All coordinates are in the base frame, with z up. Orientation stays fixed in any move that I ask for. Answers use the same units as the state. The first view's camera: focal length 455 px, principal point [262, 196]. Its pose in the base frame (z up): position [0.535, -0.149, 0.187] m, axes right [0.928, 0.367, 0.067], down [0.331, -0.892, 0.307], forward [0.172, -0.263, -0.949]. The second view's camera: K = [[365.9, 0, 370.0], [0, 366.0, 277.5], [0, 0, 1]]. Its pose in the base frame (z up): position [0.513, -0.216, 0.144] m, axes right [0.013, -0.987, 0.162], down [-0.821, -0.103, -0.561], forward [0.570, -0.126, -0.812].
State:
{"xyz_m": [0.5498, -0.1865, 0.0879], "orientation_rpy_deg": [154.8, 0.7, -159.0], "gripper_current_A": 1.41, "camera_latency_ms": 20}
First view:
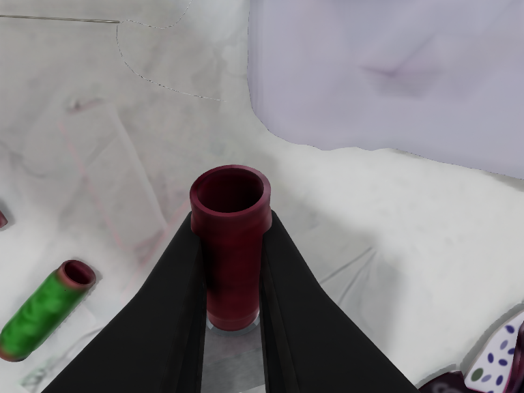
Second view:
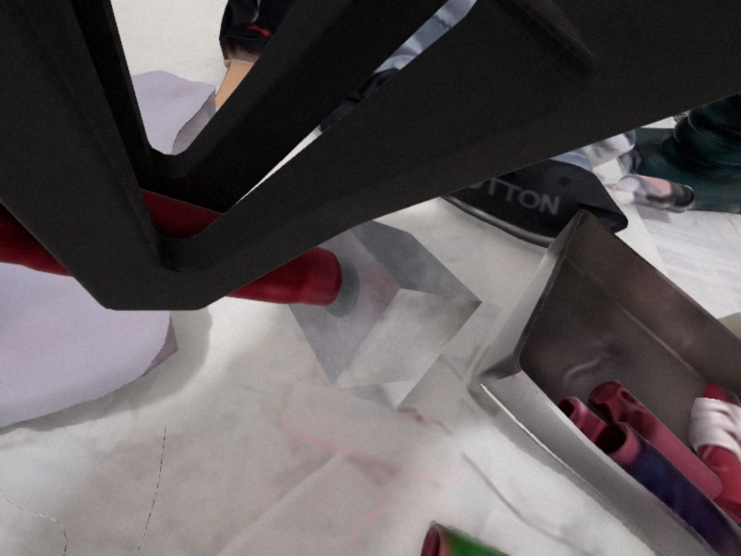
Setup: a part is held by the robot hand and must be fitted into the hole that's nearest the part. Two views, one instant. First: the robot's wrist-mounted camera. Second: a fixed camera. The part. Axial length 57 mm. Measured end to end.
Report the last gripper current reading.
1.41 A
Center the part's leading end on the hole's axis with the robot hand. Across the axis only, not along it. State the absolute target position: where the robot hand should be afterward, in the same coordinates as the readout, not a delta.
[0.5494, -0.1855, 0.0861]
